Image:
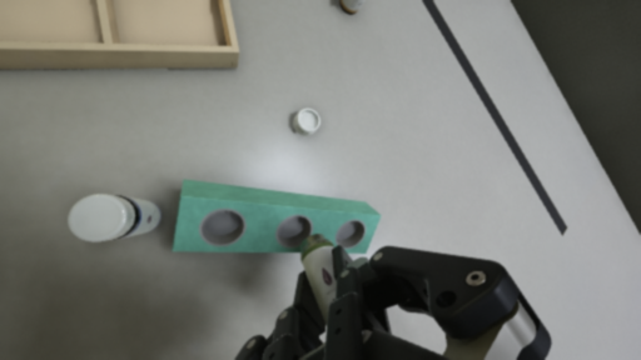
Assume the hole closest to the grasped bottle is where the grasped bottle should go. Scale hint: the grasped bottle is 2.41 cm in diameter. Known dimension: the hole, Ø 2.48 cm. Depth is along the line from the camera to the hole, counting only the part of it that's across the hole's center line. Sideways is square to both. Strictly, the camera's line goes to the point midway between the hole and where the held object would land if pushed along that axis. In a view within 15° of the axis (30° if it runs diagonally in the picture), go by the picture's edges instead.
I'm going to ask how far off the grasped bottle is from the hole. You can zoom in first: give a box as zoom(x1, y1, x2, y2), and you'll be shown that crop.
zoom(230, 180, 370, 320)
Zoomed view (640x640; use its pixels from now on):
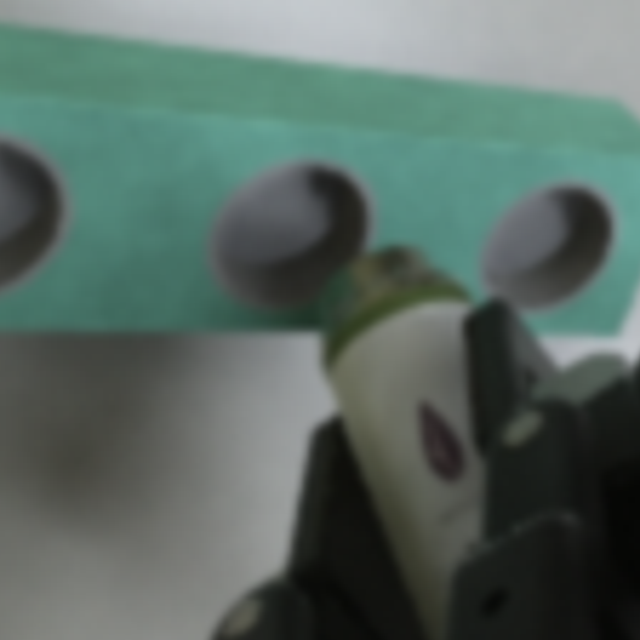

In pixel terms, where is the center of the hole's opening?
(294, 236)

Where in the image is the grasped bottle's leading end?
(376, 284)

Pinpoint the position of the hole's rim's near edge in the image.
(261, 180)

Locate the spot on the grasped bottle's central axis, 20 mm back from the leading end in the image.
(427, 399)

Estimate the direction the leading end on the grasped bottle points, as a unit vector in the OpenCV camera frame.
[-0.38, -0.65, 0.66]

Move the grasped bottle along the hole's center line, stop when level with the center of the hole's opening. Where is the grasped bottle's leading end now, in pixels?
(349, 240)

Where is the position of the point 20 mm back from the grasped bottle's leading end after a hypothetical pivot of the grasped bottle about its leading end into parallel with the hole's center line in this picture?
(427, 369)

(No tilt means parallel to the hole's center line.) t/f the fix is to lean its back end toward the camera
true

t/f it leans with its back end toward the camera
false

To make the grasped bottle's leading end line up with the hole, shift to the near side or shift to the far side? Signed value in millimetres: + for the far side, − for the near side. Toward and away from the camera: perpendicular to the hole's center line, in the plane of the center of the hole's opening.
-6

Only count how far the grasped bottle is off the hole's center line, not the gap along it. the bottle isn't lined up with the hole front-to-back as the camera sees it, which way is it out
back, away from the camera
